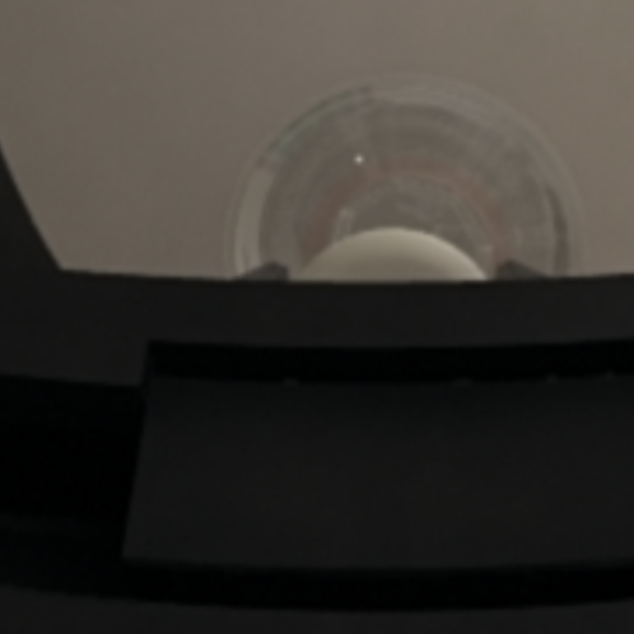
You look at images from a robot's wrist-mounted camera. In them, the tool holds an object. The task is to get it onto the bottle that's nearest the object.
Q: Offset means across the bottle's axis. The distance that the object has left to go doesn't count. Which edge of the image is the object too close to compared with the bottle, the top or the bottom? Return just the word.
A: bottom

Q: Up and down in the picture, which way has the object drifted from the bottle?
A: Down

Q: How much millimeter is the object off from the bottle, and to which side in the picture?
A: 2.3 mm to the left
